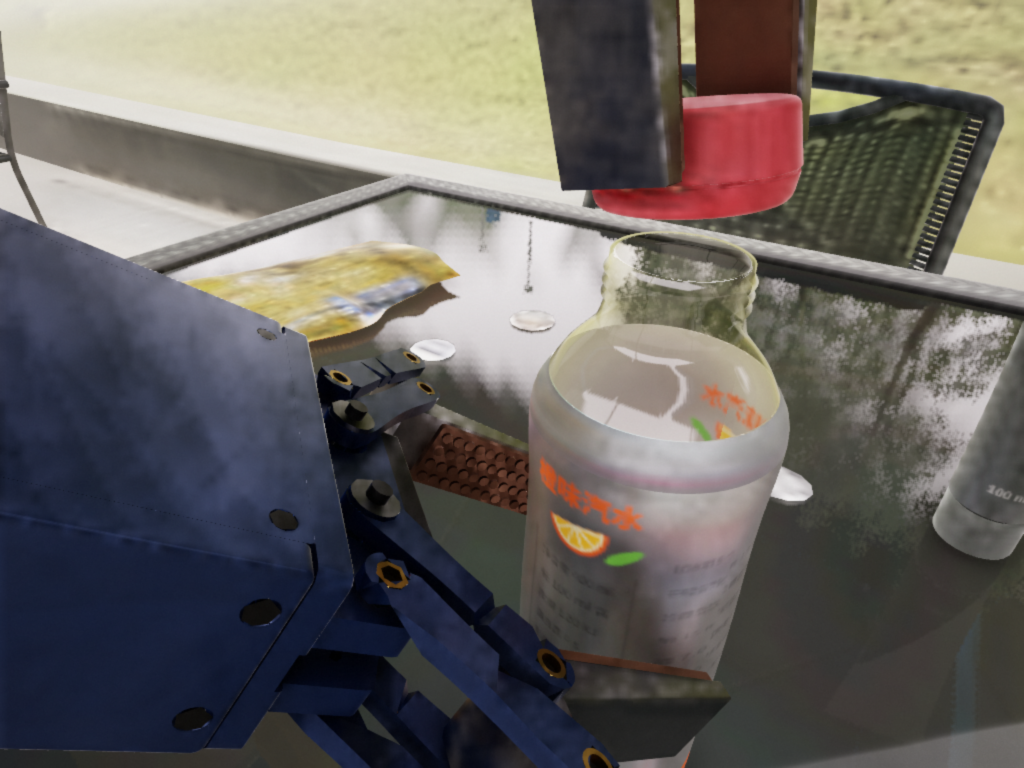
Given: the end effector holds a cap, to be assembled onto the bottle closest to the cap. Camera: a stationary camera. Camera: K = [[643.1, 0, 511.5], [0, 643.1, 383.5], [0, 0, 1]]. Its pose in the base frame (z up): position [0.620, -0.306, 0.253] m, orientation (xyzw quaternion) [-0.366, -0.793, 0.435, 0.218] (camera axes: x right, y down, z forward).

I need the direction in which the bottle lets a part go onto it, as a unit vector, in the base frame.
[0.00, 0.00, -1.00]

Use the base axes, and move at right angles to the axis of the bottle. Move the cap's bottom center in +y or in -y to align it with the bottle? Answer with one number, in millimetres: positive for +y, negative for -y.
0

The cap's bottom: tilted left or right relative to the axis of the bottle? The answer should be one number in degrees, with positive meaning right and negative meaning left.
+8

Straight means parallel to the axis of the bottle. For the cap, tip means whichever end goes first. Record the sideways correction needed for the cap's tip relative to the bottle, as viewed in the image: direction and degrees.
Left, 8°

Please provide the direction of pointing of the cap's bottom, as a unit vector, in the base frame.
[0.01, 0.15, -0.99]

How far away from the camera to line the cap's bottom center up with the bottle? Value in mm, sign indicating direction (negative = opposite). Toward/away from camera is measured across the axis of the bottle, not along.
0

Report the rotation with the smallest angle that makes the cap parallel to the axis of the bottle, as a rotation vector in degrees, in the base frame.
[-9, 1, 0]

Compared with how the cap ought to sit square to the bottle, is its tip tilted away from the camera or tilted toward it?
Toward it

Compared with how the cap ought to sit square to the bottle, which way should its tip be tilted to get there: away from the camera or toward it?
Away from the camera

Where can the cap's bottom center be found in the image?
[690, 200]

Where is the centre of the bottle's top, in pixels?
[682, 254]

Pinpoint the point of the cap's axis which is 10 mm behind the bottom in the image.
[692, 147]

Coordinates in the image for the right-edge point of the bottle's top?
[758, 263]

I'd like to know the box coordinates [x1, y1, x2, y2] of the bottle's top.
[609, 231, 757, 283]

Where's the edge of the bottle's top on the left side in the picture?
[609, 246]

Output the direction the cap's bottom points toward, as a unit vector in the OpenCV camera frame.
[0.08, 0.90, 0.43]

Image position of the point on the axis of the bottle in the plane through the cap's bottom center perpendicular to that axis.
[691, 201]

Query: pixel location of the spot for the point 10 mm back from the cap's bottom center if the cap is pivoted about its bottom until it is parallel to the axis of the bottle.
[699, 147]

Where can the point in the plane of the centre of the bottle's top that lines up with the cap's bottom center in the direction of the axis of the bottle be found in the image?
[680, 254]
